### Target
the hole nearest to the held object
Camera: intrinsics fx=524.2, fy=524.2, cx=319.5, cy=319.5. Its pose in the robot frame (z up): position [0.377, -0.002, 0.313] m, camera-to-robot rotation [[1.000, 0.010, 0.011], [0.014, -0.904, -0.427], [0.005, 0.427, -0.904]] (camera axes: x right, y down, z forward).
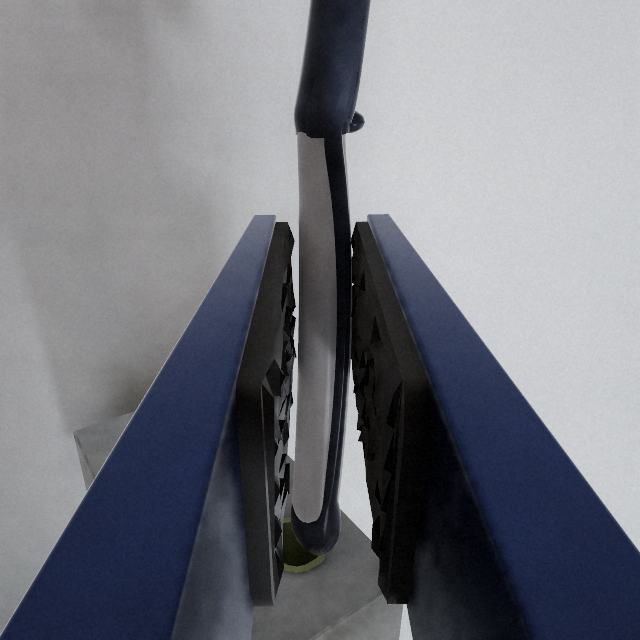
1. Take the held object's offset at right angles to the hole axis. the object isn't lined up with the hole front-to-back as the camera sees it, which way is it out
forward, toward the camera
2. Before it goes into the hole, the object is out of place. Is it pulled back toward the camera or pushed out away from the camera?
Pulled back
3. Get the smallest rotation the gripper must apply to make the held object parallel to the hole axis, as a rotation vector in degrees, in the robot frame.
[-1, 0, 0]
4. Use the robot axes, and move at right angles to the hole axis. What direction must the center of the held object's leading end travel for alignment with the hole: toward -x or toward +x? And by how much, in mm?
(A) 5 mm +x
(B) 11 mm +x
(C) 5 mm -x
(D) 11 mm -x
C
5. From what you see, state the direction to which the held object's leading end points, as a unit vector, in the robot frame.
[-0.01, -1.00, -0.01]
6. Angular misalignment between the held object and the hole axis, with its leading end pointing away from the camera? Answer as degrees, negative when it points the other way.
1
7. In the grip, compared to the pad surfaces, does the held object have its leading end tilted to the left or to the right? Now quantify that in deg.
1° left
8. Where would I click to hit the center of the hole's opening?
(295, 542)
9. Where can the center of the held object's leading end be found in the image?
(315, 539)
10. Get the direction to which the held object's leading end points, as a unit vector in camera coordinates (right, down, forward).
[-0.02, 0.90, 0.44]
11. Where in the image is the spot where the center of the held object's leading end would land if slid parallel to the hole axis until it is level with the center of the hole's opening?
(314, 572)
